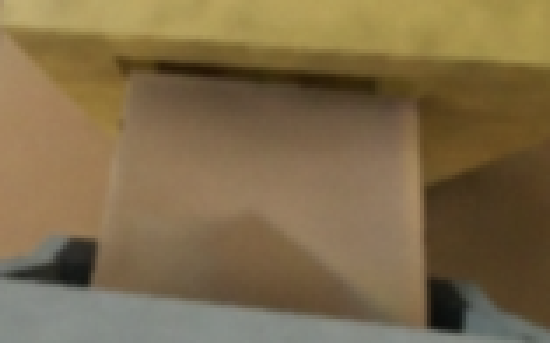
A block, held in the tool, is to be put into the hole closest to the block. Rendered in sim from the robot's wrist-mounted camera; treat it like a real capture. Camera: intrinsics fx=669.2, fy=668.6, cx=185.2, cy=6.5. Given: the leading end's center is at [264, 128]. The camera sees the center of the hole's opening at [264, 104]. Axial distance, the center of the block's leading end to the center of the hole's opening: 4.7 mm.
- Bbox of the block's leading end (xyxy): [129, 67, 421, 174]
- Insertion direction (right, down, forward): [0.10, -0.93, 0.35]
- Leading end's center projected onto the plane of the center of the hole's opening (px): [265, 109]
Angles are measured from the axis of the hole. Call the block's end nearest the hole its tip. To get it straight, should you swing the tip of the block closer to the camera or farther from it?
closer
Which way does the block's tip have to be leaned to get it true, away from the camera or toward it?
Toward
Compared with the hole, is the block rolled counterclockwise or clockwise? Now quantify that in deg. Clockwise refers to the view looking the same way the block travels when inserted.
0°
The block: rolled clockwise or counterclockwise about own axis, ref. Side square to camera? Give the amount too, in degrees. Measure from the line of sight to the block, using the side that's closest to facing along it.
1° clockwise
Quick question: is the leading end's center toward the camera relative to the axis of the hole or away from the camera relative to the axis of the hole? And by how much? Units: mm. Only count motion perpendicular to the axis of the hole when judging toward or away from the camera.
Unclear from this view: probably between 7.0 mm toward and 9.0 mm away. I'd look again from closer, or from another side.
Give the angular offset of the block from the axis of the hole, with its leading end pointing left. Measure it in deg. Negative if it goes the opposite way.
-1
